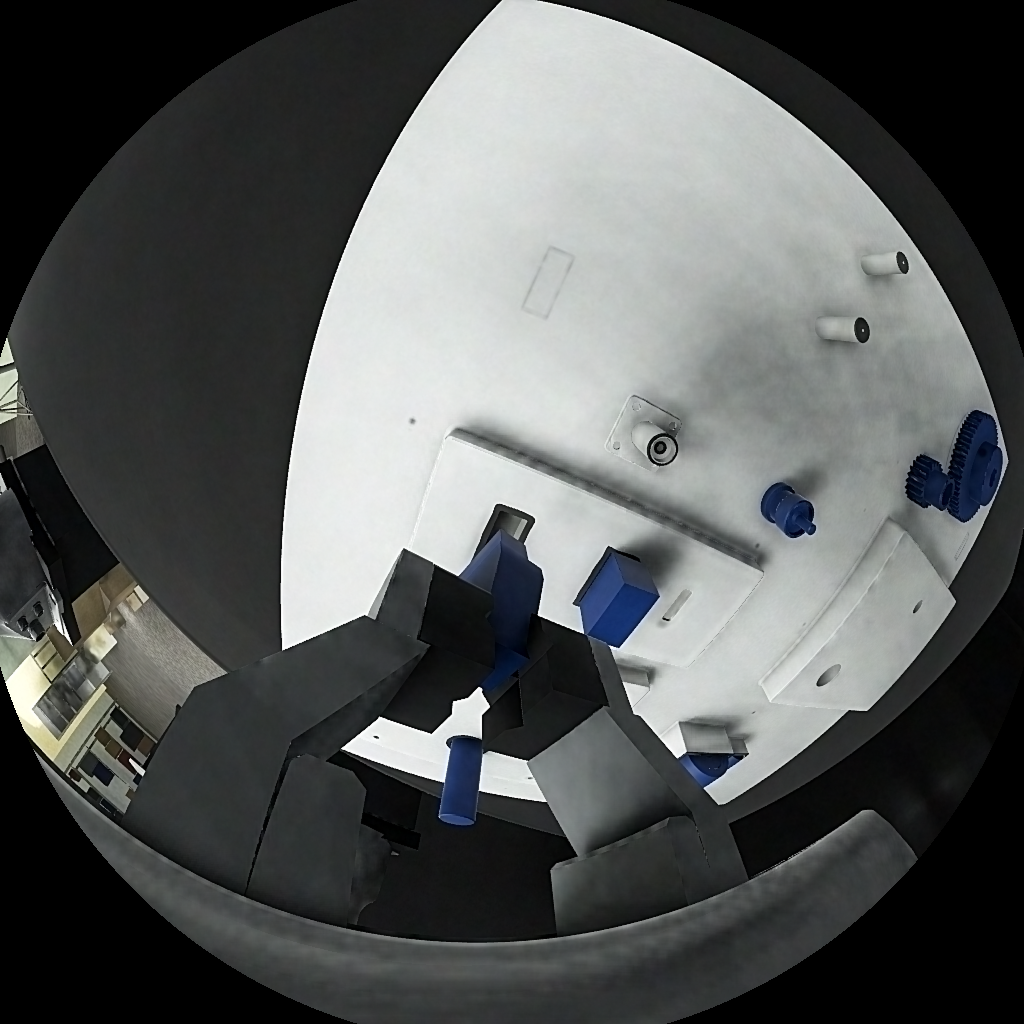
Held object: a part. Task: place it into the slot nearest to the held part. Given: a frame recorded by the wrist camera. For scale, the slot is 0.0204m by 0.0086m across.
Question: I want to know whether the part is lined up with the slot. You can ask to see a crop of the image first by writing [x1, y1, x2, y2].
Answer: [340, 390, 580, 630]
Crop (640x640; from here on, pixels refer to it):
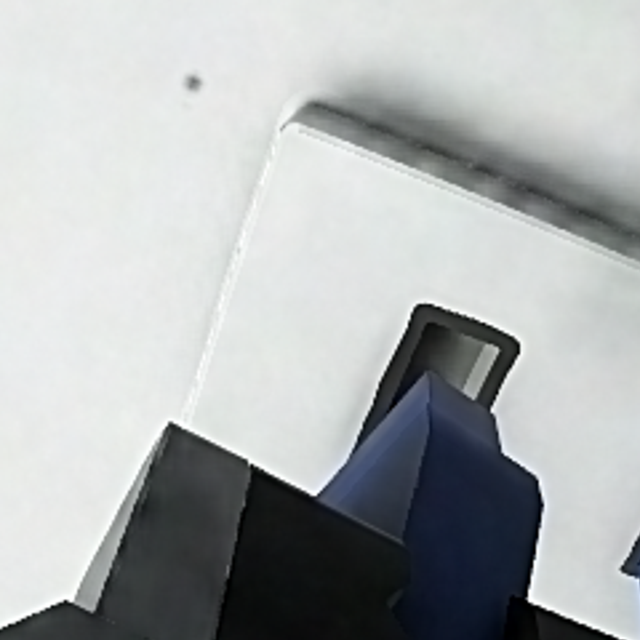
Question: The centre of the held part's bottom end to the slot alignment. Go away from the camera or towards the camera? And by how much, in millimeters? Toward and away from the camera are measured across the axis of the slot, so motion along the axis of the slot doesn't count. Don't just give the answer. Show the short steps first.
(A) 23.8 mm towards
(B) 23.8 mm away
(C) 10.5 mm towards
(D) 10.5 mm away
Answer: Leading end at (387, 475), slot at (429, 411)
Gap along the axis ≈ 28.9 mm
Pushed straight in, it lands at (417, 320)
Its miss has a component of 87.2 px towards the camera
Scale that way ≈ 8.29 px/mm
Offset = 87.2 / 8.29 = 10.5 mm
Answer: D
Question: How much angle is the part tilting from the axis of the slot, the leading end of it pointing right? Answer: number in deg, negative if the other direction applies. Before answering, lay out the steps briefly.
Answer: Leading end at (387, 475)
10 mm back along its center line: (387, 553)
If it were straight, that would be at (372, 554)
The difference has a component of 14.6 px right
At about 14.33 px/mm, that's 14.6 / 14.33 = 1.0 mm
Its tail end leans asin(1.0 / 10) = 6° that way, so its leading end points left
Answer: -6
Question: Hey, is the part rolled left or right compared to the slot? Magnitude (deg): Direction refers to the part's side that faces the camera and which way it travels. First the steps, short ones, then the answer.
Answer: Across its leading end, its midline runs from (353, 454) to (420, 496)
Matched to the slot, that would run from (347, 463) to (426, 488)
So it's rolled about 17° right
Answer: right, 17°
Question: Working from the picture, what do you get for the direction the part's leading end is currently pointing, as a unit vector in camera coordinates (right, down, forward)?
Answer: [-0.06, -0.41, 0.91]
